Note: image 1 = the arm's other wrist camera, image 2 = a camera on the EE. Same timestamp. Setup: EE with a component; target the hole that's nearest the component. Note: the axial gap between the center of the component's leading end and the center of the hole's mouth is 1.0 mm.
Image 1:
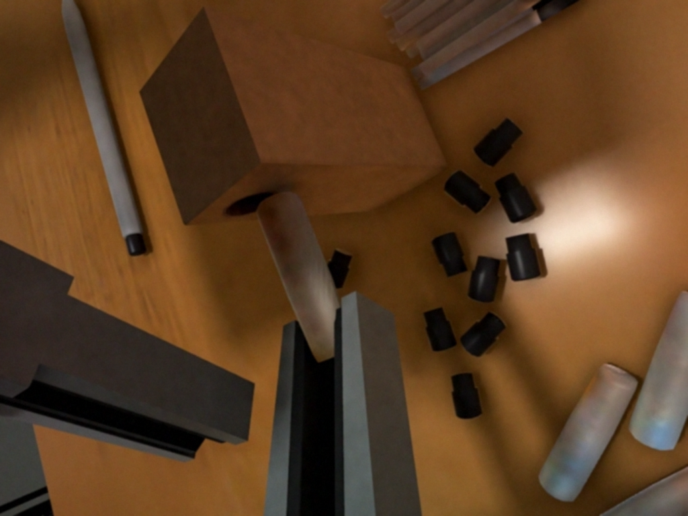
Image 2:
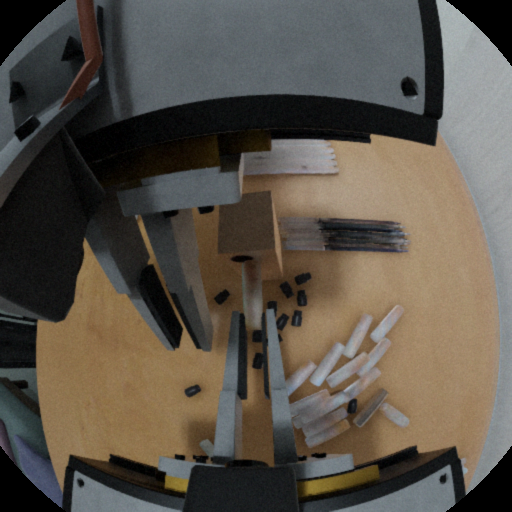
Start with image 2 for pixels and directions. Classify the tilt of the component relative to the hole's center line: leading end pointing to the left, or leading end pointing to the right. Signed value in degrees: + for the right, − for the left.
0

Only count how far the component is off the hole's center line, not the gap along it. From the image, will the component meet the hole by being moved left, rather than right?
Yes

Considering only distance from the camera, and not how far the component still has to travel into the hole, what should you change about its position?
Move it closer to the camera

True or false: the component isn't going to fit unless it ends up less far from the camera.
True

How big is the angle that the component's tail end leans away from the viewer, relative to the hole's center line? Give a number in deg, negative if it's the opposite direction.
+1
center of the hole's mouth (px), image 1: x=251, y=204
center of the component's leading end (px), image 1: x=275, y=199
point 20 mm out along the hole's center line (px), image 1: x=280, y=284
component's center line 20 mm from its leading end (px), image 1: x=307, y=279
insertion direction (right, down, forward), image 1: [-0.36, -0.92, 0.15]
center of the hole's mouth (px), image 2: x=242, y=259
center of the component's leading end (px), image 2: x=251, y=261
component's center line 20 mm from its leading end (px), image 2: x=252, y=297
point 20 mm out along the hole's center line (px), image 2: x=242, y=294
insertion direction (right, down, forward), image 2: [-0.04, -0.95, 0.31]
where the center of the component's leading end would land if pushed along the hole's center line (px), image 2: x=251, y=260
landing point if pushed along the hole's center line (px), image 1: x=274, y=195
